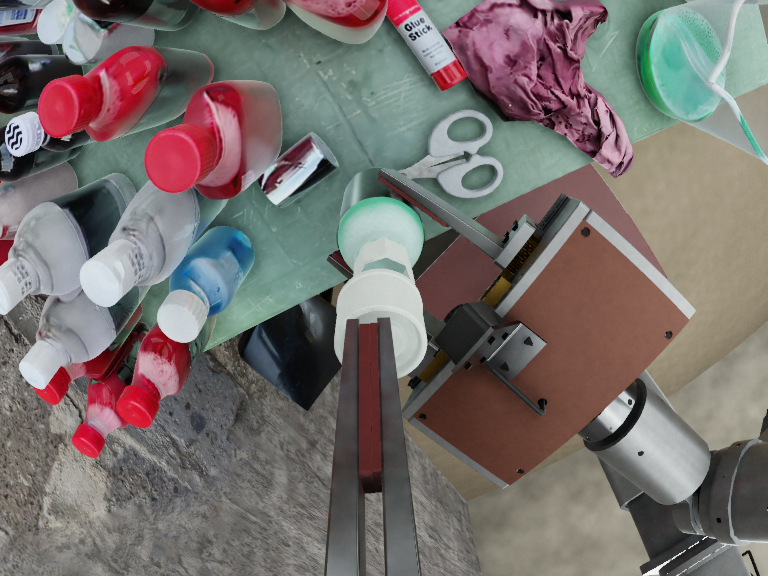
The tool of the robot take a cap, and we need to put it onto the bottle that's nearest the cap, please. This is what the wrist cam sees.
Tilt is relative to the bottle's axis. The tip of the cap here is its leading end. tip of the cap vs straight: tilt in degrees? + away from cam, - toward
+4°
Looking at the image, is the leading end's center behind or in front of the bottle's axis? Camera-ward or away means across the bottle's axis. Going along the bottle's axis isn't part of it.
In front
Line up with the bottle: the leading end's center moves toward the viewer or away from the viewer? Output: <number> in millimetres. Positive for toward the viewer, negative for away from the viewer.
-2.0
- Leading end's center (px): (379,305)
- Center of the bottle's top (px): (384,282)
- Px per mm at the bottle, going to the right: 2.4
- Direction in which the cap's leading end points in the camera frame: [-0.02, -0.45, 0.89]
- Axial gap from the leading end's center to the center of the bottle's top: 20.7 mm
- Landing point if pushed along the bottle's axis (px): (378,278)
